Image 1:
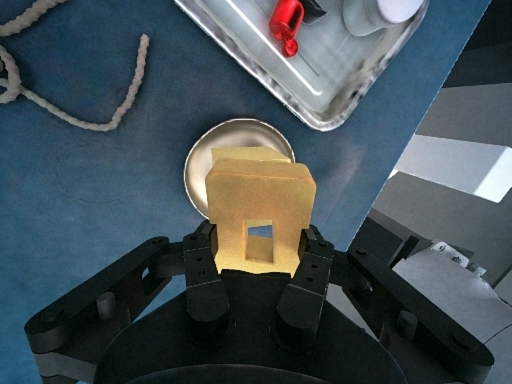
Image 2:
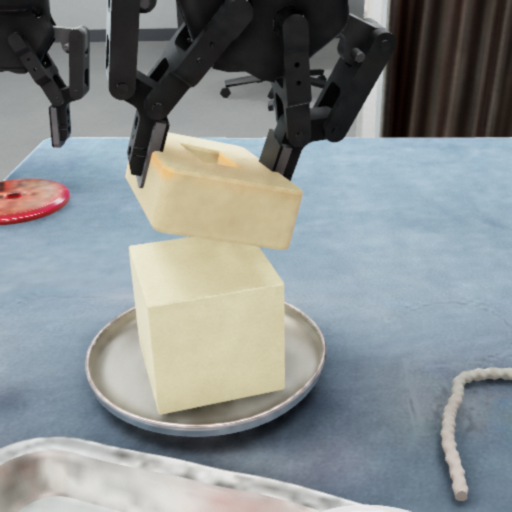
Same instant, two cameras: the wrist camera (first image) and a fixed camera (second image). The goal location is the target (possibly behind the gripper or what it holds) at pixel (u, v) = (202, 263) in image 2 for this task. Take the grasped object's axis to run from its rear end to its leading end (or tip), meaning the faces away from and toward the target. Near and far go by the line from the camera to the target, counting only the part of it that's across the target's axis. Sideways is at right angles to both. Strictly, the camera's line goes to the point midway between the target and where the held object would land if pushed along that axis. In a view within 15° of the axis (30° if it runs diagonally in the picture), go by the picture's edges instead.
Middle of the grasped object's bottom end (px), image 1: [259, 217]
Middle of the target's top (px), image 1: [254, 196]
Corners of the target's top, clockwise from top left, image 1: [213, 162], [291, 158], [285, 223], [218, 232]
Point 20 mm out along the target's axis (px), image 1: [259, 205]
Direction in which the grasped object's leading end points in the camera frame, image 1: [0.05, -0.48, 0.88]
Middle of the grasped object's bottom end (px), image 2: [199, 211]
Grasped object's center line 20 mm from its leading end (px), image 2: [207, 174]
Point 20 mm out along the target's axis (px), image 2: [200, 229]
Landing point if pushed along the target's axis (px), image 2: [202, 256]
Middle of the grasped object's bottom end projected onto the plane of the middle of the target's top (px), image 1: [252, 203]
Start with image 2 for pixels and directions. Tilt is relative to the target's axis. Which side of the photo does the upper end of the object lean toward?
The right.
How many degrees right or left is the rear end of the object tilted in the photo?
15° right.
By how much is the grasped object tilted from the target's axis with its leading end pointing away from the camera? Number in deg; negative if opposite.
-9
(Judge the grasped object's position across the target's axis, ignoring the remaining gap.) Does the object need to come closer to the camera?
Yes.
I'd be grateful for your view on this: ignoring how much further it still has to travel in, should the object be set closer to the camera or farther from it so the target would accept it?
closer
